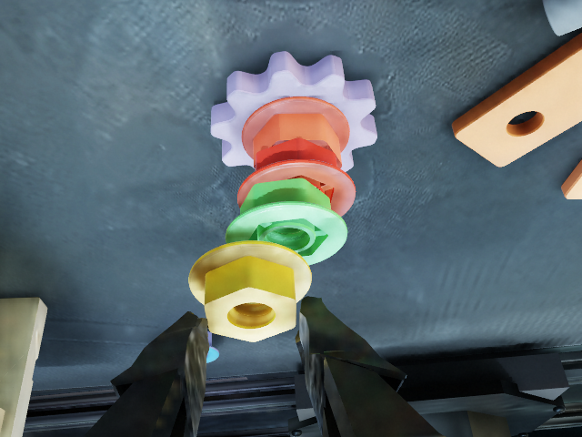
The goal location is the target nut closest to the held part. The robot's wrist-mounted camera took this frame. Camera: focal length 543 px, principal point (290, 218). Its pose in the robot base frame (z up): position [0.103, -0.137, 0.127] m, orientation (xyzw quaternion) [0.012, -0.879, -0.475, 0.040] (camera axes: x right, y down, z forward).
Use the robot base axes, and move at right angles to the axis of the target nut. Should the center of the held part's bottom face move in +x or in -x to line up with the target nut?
-x
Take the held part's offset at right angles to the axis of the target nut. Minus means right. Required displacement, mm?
-11 mm
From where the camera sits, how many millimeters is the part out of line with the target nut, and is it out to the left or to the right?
11 mm, to the left
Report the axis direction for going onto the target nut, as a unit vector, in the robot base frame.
[0.00, 0.00, -1.00]
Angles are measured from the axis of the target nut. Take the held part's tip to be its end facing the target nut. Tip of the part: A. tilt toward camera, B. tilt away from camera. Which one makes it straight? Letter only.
A
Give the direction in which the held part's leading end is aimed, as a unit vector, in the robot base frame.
[0.00, 0.16, -0.99]
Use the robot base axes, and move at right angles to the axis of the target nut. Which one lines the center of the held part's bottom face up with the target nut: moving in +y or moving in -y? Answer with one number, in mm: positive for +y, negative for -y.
-7
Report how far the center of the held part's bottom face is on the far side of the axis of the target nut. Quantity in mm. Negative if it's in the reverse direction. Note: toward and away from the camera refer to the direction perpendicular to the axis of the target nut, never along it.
6
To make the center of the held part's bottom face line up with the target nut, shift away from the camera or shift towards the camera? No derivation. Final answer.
towards
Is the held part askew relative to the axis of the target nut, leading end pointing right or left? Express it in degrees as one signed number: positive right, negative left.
0
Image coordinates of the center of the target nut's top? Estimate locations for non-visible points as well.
(286, 241)
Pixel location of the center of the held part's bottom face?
(250, 278)
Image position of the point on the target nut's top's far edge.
(286, 270)
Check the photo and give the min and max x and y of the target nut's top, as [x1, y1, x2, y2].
[225, 206, 347, 270]
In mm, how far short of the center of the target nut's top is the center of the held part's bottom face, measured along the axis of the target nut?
8 mm
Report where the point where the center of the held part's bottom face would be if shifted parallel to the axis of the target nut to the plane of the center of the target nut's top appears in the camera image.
(250, 253)
